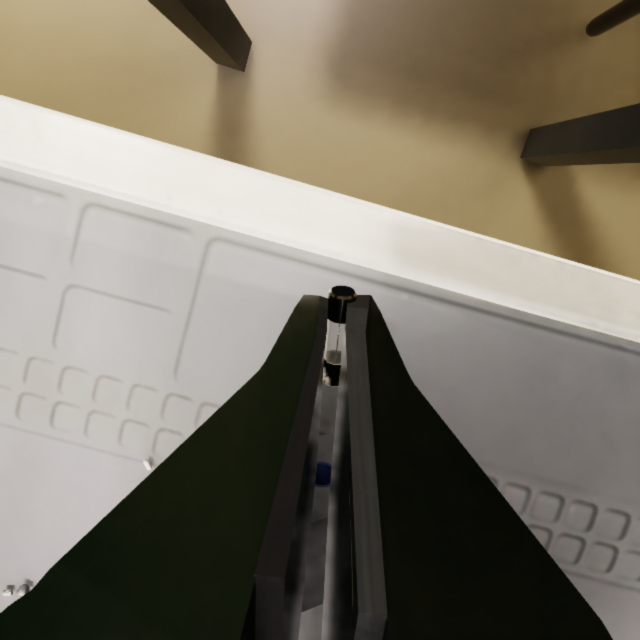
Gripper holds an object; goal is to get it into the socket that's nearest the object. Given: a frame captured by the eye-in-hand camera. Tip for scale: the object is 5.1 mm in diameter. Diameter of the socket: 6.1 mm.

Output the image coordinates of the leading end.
[333, 380]

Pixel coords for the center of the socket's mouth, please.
[321, 474]

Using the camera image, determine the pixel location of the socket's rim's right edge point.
[335, 476]

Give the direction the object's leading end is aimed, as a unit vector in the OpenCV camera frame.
[-0.08, 0.87, 0.50]

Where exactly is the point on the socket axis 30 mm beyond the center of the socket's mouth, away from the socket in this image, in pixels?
[333, 364]

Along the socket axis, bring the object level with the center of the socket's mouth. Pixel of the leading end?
[322, 474]

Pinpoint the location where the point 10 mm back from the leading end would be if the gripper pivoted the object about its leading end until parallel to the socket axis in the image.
[338, 338]

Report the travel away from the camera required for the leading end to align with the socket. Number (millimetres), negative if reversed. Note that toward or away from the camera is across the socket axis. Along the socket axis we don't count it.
0.0

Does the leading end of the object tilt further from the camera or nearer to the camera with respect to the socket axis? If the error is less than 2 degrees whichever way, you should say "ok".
nearer

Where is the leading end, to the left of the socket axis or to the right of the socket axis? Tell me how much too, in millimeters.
0.3 mm right

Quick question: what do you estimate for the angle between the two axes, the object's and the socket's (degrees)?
4
